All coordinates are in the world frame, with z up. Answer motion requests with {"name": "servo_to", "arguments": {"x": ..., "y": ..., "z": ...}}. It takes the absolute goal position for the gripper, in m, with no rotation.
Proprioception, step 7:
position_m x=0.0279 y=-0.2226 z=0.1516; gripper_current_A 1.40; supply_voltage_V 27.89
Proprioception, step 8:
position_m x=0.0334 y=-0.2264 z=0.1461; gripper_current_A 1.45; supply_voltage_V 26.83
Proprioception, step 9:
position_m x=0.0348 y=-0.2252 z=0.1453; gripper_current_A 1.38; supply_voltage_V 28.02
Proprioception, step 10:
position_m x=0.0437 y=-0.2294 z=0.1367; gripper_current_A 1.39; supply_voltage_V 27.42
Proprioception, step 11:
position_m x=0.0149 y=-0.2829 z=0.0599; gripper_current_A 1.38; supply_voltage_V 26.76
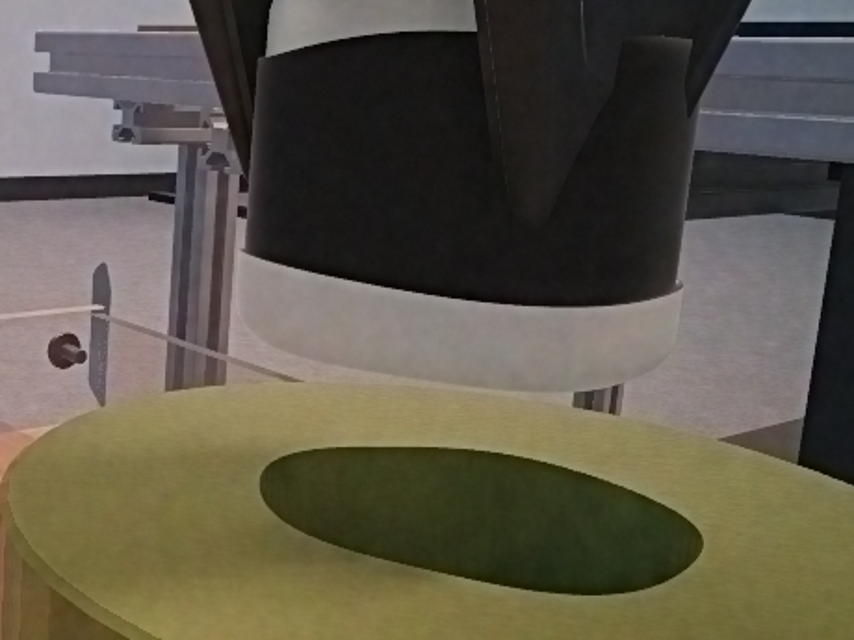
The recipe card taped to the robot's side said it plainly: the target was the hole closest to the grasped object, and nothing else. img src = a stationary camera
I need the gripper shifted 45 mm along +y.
{"name": "servo_to", "arguments": {"x": 0.0149, "y": -0.2379, "z": 0.0599}}
